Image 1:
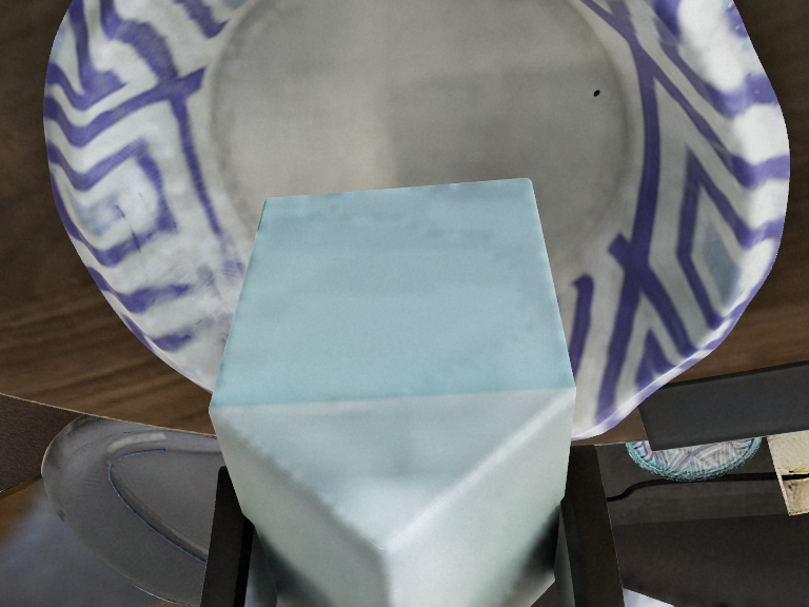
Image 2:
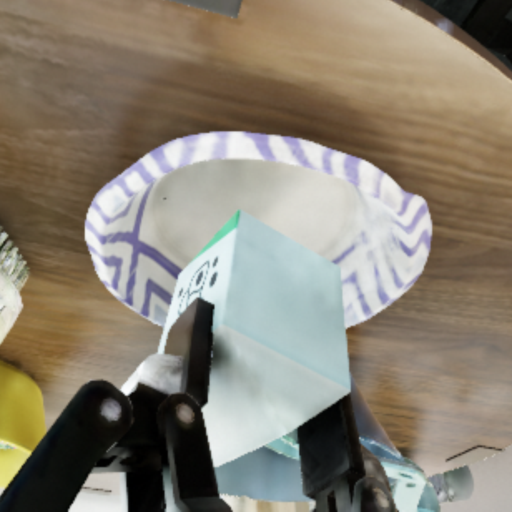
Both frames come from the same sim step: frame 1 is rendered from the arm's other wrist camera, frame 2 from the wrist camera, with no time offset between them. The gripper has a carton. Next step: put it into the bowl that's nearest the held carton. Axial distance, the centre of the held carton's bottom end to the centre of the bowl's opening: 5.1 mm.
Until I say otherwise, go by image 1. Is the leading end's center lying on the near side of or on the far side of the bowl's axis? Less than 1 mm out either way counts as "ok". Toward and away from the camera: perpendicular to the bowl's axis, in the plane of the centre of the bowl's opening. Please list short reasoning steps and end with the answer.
Image 1: leading end at [408, 289], bowl at [396, 250]
Image 2: leading end at [255, 269], bowl at [252, 268]
Let g be the gap along the axis, d the offset away from image 1's camera, and s the offset to the right in image 1
s ≈ 3.9 mm
In image 1 it looks 7.4 mm out along the axis: 0.61 g + 0.79 d - 0.02 s = 7.4
In image 2 it looks 0.1 mm out along the axis: 0.8 g - 0.41 d - 0.45 s = 0.1
Solving: g = 5.1 mm, d = 5.5 mm
=> far side
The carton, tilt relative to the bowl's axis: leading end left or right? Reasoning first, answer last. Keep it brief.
Leading end at [408, 289]
50 mm back along its center line: [405, 488]
If it were straight, that would be at [372, 488]
The difference has a component of 32.6 px right
At about 6.24 px/mm, that's 32.6 / 6.24 = 5.2 mm
Its back end leans asin(5.2 / 50) = 6° that way, so its leading end points left
=> left
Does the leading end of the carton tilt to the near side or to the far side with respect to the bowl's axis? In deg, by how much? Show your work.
Leading end at [408, 289]
50 mm back along its center line: [405, 488]
If it were straight, that would be at [372, 488]
The difference has a component of 4.2 px to the near side
At about 3.71 px/mm, that's 4.2 / 3.71 = 1.1 mm
Its back end leans asin(1.1 / 50) = 1° that way, so its leading end points to the far side
=> far side, 1 deg
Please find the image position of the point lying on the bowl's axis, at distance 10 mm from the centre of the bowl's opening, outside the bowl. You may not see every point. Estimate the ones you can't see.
[390, 280]
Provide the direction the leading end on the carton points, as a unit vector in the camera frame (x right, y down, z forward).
[0.01, -0.65, 0.76]
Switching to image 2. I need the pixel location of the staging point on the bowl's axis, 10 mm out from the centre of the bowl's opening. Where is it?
[252, 287]
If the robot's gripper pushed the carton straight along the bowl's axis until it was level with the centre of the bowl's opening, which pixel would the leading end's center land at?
[255, 259]
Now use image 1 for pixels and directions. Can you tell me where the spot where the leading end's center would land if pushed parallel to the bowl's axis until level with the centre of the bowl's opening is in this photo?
[411, 273]
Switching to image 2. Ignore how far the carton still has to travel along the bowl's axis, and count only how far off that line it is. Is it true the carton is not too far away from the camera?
Yes
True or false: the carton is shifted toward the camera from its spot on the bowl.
True
